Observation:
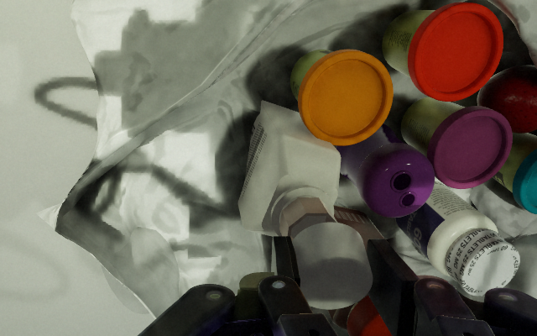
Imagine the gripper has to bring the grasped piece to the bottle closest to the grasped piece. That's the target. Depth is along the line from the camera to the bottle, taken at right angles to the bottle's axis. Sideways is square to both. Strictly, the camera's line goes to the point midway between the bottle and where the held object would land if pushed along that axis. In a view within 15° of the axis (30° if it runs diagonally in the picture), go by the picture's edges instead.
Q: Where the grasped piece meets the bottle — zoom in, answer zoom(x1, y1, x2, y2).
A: zoom(280, 196, 420, 336)
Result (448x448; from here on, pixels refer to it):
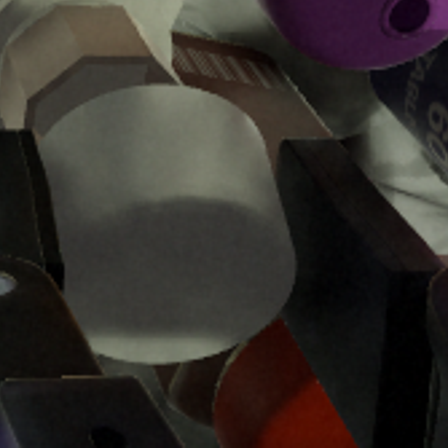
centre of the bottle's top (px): (105, 131)
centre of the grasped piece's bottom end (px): (148, 174)
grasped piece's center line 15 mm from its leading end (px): (166, 266)
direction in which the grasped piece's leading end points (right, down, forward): [-0.02, -0.56, 0.83]
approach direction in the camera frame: [-0.17, -0.40, 0.90]
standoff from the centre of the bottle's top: 0.0109 m
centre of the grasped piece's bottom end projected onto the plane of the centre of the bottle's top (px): (123, 126)
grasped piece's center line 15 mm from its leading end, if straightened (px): (186, 249)
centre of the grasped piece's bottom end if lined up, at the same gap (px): (129, 179)

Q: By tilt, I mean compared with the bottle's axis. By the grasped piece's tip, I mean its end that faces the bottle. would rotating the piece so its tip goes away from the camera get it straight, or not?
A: yes

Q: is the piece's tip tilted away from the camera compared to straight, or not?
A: no

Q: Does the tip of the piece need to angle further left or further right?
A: Further left

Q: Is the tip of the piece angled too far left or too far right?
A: Too far right
